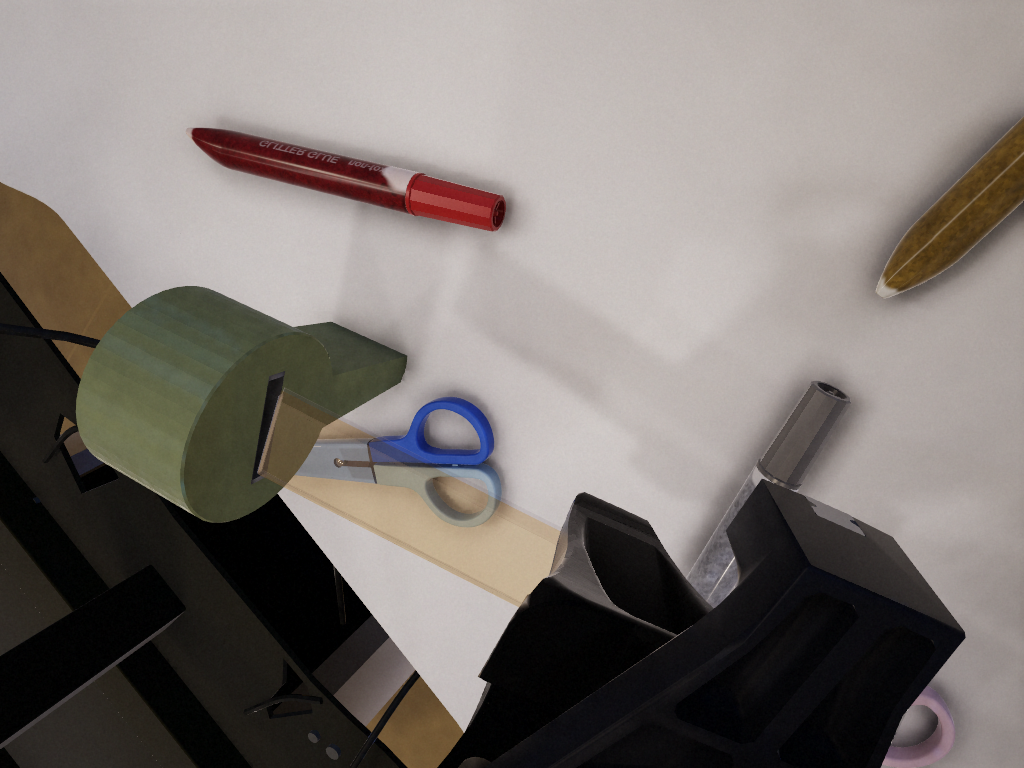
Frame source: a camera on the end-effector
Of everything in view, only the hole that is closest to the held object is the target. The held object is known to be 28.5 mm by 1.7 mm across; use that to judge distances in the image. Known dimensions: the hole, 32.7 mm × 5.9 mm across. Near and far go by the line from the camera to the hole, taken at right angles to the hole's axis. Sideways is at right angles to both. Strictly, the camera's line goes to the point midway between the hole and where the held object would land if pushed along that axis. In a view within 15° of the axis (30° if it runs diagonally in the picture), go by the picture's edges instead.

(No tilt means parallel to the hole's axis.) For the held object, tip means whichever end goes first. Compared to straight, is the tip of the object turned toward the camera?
Yes
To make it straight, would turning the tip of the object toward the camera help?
No
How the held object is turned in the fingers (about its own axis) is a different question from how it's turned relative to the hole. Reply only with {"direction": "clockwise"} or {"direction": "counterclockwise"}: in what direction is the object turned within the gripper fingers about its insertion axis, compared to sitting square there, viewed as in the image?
{"direction": "counterclockwise"}
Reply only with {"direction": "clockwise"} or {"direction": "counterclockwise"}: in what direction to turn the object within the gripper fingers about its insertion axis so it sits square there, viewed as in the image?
{"direction": "clockwise"}
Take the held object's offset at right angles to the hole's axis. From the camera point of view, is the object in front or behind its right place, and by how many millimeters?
In front, 13.4 mm
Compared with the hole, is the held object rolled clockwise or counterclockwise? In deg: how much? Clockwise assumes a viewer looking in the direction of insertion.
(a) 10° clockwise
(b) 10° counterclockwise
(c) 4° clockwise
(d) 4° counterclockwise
d
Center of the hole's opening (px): (267, 428)
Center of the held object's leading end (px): (269, 431)
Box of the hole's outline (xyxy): [252, 376, 283, 480]
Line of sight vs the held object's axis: 72°
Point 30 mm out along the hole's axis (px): (352, 473)
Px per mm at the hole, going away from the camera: 1.9
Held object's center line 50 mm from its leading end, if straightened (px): (429, 514)
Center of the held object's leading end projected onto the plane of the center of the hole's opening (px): (242, 417)
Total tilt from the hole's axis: 13°
